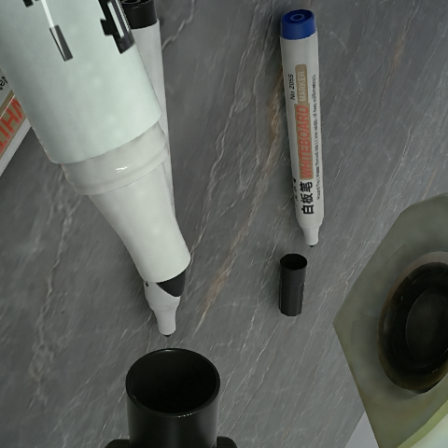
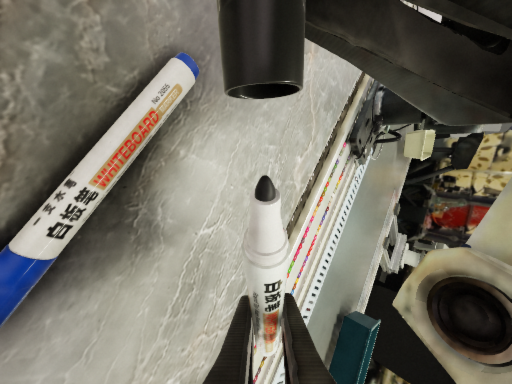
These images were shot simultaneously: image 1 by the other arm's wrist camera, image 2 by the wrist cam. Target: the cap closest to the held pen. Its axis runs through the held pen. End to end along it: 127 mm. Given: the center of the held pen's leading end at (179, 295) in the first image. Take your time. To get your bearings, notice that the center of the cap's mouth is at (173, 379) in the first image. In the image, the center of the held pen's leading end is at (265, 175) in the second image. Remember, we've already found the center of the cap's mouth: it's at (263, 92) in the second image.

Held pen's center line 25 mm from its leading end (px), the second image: (265, 248)
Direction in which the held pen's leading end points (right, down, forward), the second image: [-0.04, -0.78, -0.62]
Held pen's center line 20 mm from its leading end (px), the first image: (118, 163)
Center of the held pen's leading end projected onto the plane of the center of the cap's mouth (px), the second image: (262, 91)
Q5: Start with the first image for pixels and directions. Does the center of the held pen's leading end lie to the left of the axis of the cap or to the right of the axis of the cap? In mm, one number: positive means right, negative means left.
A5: 1
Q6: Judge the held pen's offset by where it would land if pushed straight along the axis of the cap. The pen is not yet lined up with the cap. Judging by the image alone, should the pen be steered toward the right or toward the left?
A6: Toward the left
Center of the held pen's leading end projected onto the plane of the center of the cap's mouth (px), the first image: (178, 378)
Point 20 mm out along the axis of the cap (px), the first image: (173, 266)
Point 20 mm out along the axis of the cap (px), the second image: (266, 196)
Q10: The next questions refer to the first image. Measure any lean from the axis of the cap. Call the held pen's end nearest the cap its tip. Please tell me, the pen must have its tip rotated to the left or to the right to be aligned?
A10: To the left.
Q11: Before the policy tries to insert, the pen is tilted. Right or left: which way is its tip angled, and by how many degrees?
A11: Right, 20.7 degrees
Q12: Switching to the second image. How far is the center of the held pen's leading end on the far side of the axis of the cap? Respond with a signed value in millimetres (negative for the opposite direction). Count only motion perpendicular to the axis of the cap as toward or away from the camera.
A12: -1
